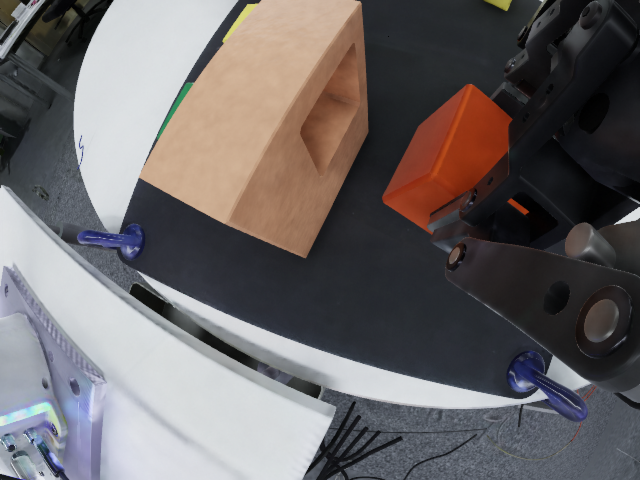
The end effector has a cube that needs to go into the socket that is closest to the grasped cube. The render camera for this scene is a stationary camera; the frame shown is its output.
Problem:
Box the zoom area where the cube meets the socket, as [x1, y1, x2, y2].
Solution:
[250, 0, 540, 290]
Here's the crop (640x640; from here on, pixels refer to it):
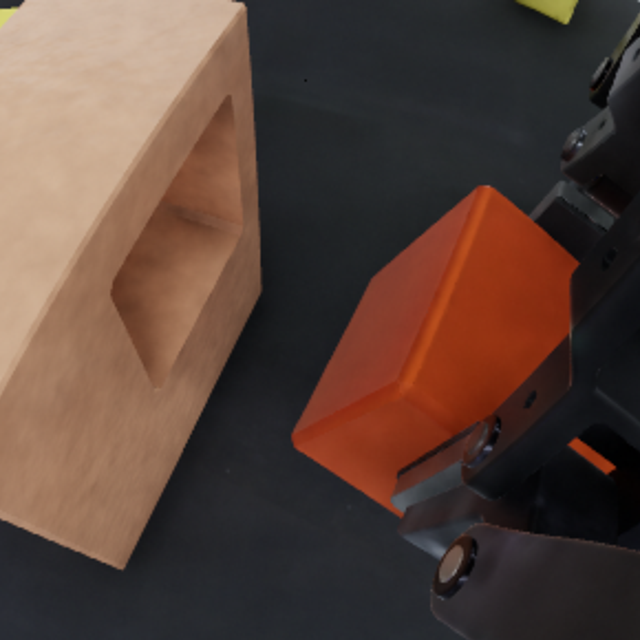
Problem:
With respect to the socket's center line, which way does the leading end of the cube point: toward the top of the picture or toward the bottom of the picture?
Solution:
up
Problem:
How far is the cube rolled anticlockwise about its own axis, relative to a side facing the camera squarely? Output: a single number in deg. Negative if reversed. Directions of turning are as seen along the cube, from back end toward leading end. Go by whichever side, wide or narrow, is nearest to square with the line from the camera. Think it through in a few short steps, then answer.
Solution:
Across its leading end, its midline runs from [331, 419] to [420, 232]
Square to the camera, that would run from [312, 416] to [449, 216]
So it's rolled about 34° clockwise
Answer: -34
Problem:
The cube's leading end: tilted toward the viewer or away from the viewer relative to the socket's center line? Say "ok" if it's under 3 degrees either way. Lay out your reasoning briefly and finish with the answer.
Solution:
If it were straight, the cube would be seen about 89° from end-on
It's seen about 103° from end-on
Its back end leans 103 - 89 = 14° away from the viewer, so its leading end points toward the viewer
Answer: toward
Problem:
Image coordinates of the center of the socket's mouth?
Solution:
[191, 252]
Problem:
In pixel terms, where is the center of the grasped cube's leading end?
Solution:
[381, 317]
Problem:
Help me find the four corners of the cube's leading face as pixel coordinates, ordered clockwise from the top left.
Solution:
[370, 276], [485, 177], [398, 385], [285, 442]
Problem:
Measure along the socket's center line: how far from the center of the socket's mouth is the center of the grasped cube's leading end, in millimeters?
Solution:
41.3 mm
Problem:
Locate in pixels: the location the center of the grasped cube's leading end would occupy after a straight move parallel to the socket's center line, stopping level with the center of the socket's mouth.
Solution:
[190, 245]
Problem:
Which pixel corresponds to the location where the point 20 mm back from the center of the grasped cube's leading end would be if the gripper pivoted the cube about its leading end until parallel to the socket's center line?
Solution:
[474, 359]
